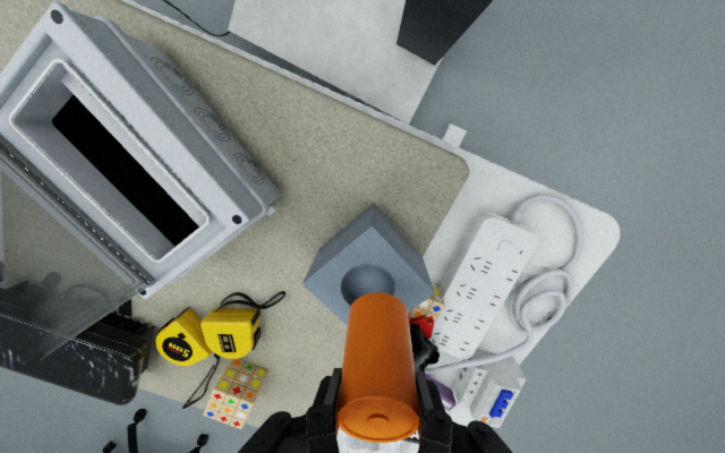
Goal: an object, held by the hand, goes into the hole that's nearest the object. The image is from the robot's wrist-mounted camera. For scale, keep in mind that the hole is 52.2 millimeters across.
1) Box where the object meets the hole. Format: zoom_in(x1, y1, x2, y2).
zoom_in(220, 173, 500, 453)
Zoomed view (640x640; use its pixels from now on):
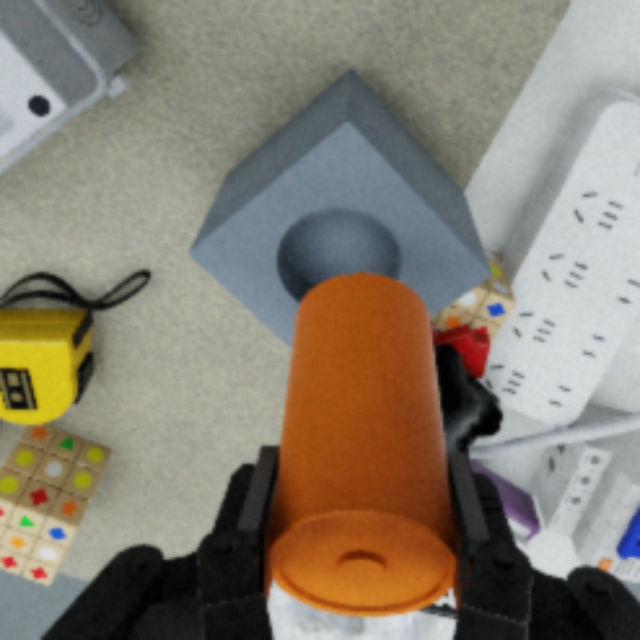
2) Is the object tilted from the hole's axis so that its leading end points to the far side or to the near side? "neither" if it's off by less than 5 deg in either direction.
Near side
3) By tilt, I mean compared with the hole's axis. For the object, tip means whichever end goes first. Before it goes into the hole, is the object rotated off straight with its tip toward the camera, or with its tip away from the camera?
It's rotated with its tip toward the camera.
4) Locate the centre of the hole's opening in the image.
x=339, y=264
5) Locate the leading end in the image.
x=362, y=322
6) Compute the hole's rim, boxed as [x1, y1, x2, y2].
[277, 209, 401, 316]
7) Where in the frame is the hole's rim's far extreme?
x=337, y=317
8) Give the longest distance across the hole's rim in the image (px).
125
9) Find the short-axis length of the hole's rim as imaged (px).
107
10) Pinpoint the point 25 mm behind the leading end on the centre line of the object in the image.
x=362, y=380
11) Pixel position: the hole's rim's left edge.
x=276, y=261
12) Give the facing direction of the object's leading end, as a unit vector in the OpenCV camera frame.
[0.05, -0.48, 0.88]
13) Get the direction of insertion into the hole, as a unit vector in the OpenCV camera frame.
[0.05, -0.34, 0.94]
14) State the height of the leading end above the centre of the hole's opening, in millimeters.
37.9
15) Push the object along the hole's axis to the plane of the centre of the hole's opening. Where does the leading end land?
x=362, y=264
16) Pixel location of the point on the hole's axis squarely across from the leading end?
x=335, y=321
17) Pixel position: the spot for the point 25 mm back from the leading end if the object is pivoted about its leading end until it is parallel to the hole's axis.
x=362, y=371
